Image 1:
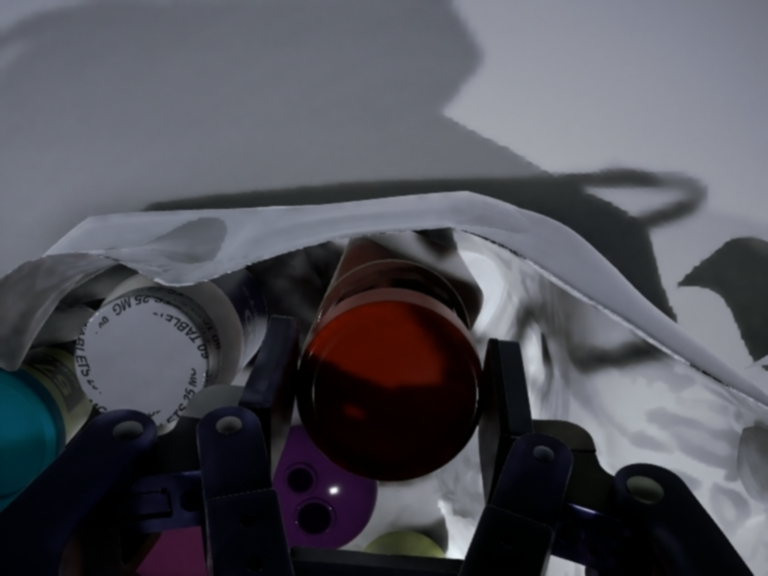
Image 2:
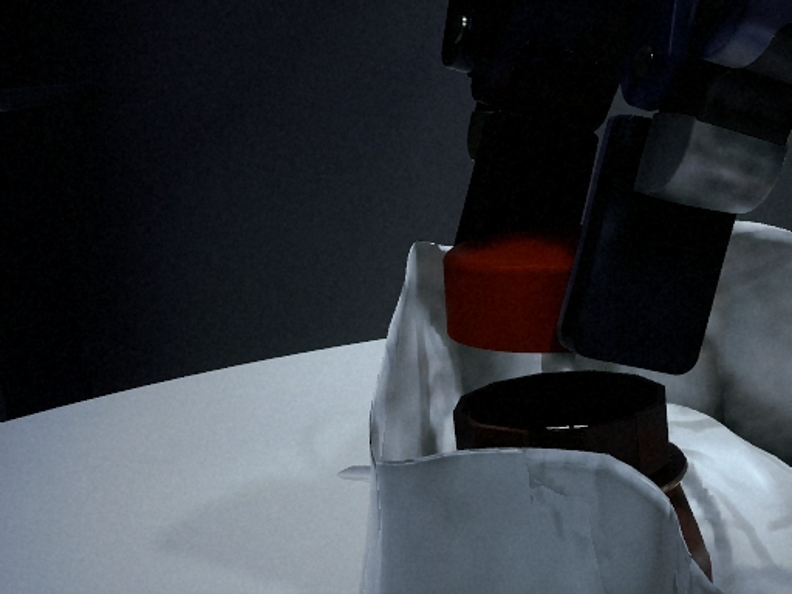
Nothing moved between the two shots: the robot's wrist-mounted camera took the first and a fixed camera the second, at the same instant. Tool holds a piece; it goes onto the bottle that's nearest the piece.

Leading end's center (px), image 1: (390, 376)
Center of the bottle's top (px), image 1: (392, 348)
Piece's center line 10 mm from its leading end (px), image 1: (390, 389)
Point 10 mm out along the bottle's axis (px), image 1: (392, 358)
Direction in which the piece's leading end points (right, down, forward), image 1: [0.01, -0.21, 0.98]
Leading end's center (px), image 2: (571, 323)
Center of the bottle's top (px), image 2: (558, 397)
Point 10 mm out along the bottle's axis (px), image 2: (553, 343)
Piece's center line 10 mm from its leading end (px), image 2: (568, 267)
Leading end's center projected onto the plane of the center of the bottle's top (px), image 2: (578, 393)
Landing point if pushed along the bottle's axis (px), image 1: (390, 362)

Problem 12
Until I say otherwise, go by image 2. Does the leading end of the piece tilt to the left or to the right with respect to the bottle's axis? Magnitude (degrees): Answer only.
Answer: 1.9° left

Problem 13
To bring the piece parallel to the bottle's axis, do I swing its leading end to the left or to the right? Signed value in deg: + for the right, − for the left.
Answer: +1.9

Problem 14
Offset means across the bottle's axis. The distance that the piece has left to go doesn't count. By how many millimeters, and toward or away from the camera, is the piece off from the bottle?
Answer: 1.5 mm away from the camera.

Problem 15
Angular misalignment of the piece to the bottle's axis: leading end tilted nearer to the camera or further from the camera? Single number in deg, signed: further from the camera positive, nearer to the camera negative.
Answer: -1.1

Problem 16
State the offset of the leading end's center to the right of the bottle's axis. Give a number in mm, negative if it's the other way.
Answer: +3.5
